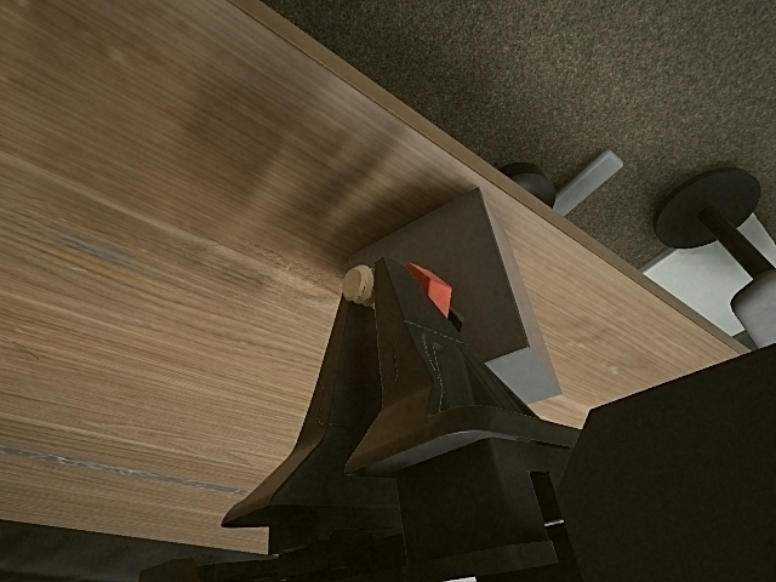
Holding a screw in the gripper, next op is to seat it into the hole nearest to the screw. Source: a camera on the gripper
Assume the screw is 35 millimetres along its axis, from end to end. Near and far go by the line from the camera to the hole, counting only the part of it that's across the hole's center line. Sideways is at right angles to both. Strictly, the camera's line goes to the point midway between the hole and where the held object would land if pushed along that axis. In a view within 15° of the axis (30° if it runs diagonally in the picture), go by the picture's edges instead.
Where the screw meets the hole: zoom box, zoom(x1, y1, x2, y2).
zoom(290, 160, 560, 430)
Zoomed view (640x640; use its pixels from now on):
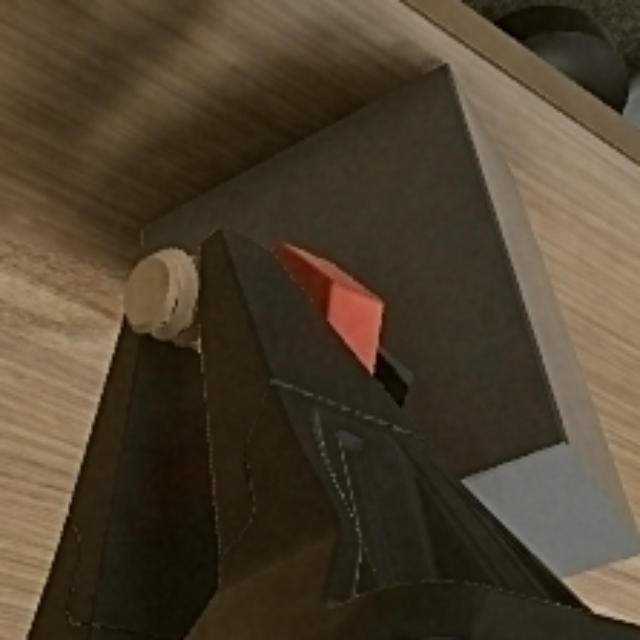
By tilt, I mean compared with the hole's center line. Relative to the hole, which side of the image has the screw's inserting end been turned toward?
Right
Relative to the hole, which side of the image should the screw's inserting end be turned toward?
Left
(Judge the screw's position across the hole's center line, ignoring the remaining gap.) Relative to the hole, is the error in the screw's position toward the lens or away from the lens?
Toward the lens
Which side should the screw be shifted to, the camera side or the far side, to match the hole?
The far side, 5 mm.
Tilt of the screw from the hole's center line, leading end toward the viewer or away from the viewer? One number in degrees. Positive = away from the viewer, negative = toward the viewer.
+8
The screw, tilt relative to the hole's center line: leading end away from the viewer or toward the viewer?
Away
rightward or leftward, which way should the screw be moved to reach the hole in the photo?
leftward
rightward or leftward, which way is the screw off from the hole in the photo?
rightward
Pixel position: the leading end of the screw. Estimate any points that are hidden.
[319, 347]
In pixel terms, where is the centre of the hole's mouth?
[332, 408]
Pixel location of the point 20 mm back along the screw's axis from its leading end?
[228, 315]
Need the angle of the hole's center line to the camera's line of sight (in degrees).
45
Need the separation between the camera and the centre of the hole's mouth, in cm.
17.3 cm
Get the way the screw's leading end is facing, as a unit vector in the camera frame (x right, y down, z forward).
[0.71, 0.25, 0.66]
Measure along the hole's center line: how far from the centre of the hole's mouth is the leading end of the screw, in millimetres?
17 mm
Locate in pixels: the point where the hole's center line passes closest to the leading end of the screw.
[280, 354]
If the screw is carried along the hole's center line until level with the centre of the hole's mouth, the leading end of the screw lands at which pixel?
[369, 403]
